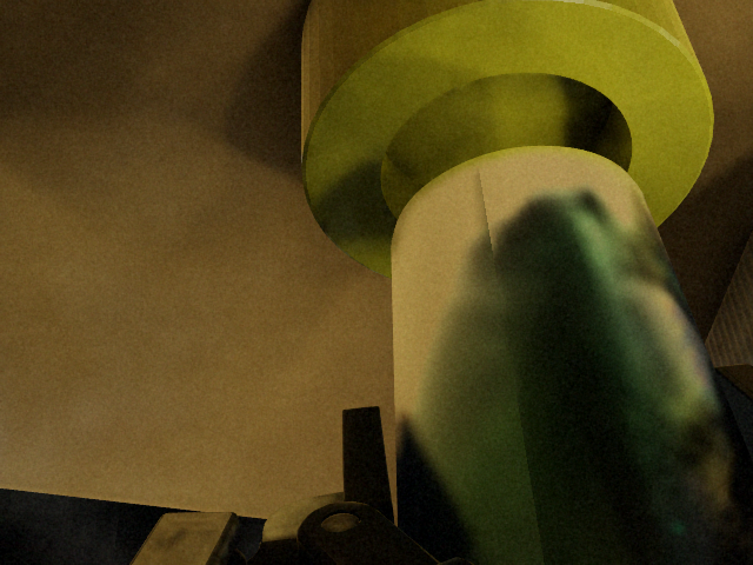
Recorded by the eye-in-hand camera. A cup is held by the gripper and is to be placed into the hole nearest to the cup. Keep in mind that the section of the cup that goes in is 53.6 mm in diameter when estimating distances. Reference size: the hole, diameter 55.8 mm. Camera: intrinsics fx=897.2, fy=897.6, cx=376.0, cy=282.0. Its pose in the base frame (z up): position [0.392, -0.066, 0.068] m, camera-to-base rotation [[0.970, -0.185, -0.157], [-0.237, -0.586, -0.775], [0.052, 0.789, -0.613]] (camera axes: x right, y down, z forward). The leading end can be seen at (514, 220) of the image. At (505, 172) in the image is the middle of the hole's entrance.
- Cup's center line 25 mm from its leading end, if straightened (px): (533, 319)
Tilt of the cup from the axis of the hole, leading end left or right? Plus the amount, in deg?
0.4 degrees left
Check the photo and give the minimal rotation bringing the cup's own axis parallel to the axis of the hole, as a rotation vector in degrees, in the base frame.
[-4, 0, 0]
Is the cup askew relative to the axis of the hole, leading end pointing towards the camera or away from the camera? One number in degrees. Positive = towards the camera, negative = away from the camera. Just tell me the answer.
+4.1
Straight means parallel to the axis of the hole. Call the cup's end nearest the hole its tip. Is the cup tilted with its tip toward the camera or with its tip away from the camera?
It's tilted 4.1° with its tip toward the camera.
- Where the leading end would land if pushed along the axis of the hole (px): (501, 156)
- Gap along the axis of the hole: 18.8 mm
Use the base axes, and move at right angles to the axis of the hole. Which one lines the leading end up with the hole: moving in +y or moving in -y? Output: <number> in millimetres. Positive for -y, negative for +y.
+5.0
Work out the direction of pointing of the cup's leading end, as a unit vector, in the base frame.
[-0.01, 0.07, -1.00]
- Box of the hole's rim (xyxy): [380, 72, 632, 252]
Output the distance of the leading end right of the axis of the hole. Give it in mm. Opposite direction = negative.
-0.2
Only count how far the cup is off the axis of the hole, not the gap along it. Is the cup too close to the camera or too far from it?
Too close
